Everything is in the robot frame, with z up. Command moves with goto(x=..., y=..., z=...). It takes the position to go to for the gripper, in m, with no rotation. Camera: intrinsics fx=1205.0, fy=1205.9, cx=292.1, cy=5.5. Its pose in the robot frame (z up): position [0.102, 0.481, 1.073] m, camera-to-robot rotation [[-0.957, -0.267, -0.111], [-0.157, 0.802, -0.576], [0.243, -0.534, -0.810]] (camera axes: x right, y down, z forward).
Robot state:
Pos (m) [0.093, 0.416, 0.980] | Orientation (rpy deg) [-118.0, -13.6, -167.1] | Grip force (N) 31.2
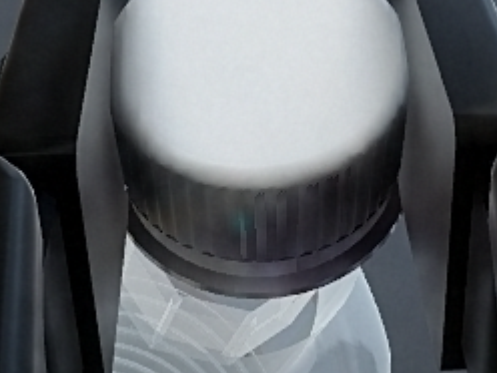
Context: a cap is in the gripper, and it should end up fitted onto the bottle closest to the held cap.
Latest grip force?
31.2 N
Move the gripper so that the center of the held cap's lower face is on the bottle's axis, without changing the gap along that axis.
goto(x=0.093, y=0.416, z=0.980)
